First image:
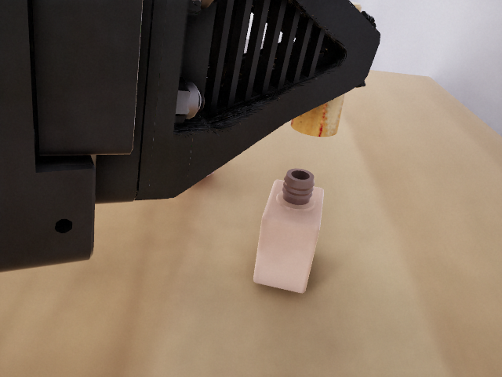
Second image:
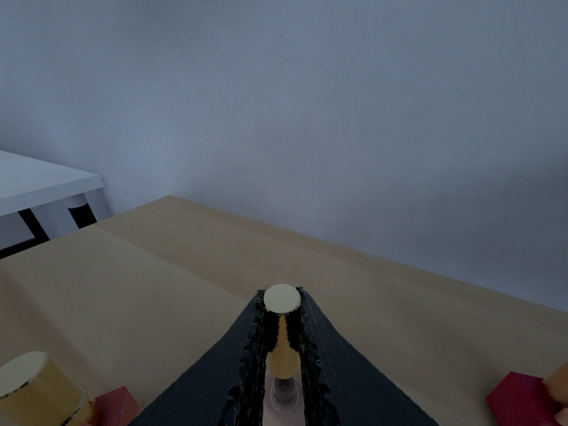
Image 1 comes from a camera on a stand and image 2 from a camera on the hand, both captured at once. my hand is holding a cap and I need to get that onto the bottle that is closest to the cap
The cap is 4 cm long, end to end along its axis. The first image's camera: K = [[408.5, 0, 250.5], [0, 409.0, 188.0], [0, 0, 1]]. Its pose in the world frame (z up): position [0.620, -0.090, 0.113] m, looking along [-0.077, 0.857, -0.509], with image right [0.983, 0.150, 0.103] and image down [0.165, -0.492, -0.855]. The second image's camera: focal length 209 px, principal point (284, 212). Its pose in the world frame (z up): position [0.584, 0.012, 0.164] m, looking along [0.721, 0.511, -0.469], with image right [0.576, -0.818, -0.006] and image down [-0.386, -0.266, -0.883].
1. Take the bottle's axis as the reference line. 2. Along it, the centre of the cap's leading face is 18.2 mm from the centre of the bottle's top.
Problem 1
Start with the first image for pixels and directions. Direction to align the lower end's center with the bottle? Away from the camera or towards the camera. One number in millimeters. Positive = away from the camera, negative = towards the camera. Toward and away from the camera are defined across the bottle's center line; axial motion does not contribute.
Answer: -1
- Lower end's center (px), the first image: (313, 127)
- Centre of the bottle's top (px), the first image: (300, 175)
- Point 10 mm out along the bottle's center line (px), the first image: (305, 149)
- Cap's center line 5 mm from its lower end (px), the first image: (316, 113)
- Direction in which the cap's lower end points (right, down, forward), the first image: [-0.10, 0.86, 0.49]
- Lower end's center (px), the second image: (283, 358)
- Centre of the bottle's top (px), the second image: (284, 383)
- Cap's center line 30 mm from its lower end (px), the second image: (282, 314)
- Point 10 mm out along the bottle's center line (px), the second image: (284, 372)
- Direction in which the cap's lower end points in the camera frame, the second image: [0.02, 0.89, 0.46]
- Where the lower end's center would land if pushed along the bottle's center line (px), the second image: (284, 378)
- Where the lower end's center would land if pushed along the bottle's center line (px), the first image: (304, 174)
